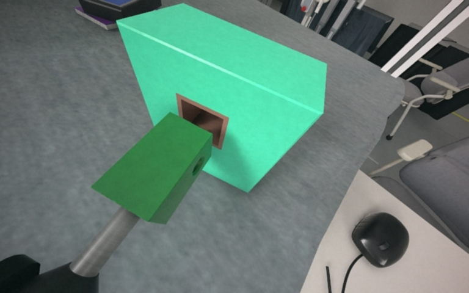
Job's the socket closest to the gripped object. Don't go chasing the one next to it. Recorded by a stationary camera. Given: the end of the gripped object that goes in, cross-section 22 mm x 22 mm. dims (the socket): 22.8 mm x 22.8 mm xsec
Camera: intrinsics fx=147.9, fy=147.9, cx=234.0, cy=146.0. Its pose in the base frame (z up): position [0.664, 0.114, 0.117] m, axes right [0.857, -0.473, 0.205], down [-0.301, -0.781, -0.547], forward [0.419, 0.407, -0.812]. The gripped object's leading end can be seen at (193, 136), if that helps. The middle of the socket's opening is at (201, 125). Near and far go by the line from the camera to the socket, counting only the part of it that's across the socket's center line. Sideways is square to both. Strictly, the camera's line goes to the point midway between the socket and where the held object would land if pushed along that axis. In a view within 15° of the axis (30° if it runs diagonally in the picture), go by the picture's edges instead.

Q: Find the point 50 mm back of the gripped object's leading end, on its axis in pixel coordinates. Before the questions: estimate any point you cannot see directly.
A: (104, 244)

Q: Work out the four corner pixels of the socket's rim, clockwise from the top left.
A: (180, 99), (223, 119), (218, 146), (184, 129)

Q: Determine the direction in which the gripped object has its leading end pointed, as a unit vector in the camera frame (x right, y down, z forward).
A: [0.43, -0.74, 0.51]

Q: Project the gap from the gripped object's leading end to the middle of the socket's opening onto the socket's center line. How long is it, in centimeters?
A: 0.85 cm

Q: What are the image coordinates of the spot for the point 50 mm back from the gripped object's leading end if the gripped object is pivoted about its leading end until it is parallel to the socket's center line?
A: (101, 247)

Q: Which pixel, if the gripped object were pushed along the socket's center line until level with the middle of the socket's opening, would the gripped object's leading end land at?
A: (201, 125)

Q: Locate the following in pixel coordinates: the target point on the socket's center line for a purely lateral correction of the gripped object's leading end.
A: (192, 135)

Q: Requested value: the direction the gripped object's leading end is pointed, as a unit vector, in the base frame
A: [0.81, 0.58, 0.08]

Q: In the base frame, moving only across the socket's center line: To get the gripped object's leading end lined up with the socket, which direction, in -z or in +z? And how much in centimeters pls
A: 0.00 cm

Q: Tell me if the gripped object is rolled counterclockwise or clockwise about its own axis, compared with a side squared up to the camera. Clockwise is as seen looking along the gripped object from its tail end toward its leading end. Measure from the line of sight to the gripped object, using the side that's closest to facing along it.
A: counterclockwise

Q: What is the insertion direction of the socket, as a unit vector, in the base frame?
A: [0.79, 0.61, 0.00]

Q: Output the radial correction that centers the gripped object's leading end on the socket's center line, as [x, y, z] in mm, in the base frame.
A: [-0.2, 0.2, 0.0]

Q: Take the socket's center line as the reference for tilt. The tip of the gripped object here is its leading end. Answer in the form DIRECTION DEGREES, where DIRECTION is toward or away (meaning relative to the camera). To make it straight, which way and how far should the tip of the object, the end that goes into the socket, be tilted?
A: away 4.9

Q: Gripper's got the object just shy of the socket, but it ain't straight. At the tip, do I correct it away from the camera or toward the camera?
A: Away
